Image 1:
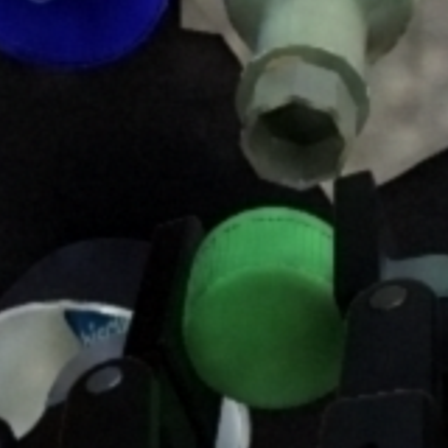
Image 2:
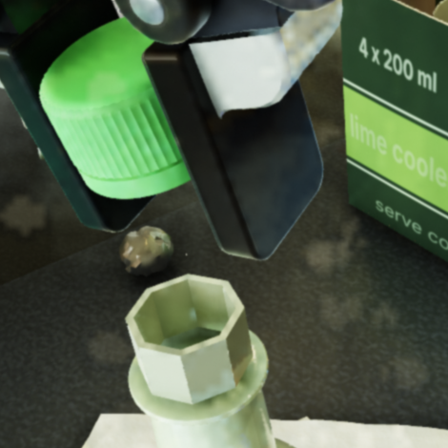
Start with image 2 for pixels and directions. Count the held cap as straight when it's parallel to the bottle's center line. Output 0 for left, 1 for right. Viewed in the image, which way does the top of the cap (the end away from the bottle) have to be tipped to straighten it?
1
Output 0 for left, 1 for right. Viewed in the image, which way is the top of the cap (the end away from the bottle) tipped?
0
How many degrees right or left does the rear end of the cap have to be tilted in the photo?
12° right.
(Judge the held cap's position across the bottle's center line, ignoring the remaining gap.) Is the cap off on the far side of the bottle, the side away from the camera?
Yes
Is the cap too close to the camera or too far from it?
Too far
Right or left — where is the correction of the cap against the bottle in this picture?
Left
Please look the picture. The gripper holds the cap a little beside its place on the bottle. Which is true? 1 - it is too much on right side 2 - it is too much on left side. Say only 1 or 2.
1
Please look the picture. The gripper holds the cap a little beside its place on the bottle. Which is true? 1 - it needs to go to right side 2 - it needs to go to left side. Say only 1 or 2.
2
